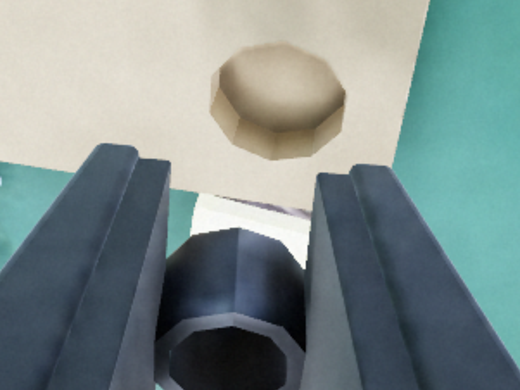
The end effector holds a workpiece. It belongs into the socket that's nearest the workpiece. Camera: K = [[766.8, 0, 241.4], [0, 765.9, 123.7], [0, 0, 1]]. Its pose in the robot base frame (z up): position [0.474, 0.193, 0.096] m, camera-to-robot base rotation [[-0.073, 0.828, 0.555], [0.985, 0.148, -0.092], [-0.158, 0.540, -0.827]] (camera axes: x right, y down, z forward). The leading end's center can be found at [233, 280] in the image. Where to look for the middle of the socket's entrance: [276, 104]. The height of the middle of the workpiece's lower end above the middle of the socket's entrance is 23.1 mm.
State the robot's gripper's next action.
Tilt the workpiece's tail end 7° left, pivoting on its leading end. Move the workpiece 7.2 mm closer to the camera. Then guide it straight in.
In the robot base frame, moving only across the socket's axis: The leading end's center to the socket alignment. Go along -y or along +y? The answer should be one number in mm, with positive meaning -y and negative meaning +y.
-0.9
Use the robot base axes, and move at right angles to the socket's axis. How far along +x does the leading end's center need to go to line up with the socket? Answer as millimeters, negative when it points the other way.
-7.2
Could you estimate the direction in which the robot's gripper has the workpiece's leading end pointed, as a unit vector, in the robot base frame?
[-0.01, -0.13, -0.99]
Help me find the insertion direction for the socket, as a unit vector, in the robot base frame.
[0.00, 0.00, -1.00]
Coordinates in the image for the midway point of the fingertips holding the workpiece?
[235, 269]
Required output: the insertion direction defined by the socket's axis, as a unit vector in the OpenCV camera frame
[0.16, -0.54, 0.83]
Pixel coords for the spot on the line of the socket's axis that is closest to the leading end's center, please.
[247, 228]
